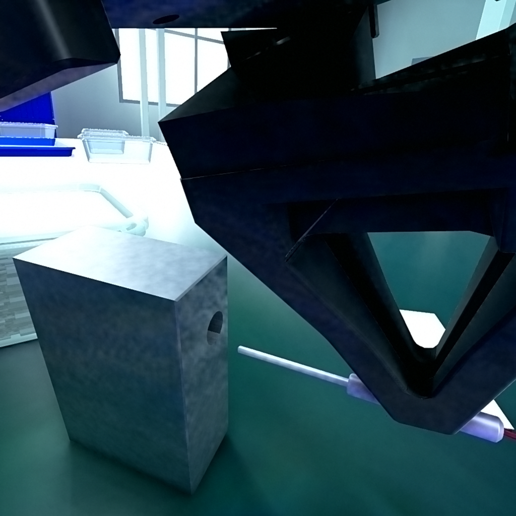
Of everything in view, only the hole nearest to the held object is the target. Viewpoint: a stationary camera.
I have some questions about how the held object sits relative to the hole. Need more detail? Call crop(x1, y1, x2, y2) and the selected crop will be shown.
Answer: crop(140, 230, 340, 430)
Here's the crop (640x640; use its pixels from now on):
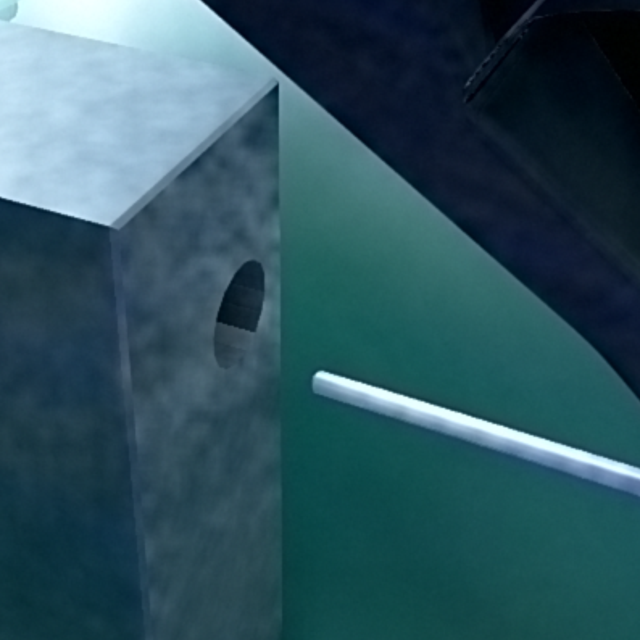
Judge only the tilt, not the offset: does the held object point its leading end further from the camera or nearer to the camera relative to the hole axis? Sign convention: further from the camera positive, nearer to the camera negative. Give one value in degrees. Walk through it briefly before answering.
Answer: If it were straight, the held object would be seen about 72° from end-on
It's seen about 65° from end-on
Its rear end leans 72 - 65 = 7° nearer to the camera, so its leading end points further from the camera
Answer: +7
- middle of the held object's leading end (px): (314, 380)
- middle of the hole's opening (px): (240, 313)
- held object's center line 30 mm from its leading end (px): (598, 470)
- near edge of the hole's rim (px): (219, 306)
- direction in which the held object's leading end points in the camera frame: [-0.89, -0.16, 0.44]
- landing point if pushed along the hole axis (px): (229, 355)
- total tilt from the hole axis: 8°
